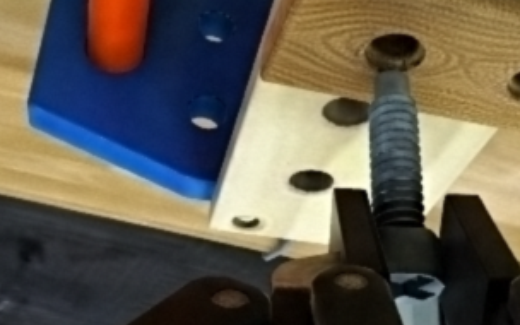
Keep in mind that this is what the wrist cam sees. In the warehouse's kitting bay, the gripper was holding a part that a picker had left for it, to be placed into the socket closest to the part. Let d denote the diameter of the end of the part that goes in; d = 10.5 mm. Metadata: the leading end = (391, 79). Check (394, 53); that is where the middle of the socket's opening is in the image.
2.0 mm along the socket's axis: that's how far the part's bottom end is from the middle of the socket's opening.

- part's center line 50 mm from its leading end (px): (401, 279)
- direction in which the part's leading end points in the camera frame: [0.02, -0.88, 0.48]
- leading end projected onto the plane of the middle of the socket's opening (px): (391, 72)
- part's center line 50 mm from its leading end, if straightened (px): (397, 279)
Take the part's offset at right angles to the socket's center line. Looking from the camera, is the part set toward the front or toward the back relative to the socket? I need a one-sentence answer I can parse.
It is set toward the back.
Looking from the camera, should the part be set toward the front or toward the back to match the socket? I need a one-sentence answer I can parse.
It should be set toward the front.
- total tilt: 1°
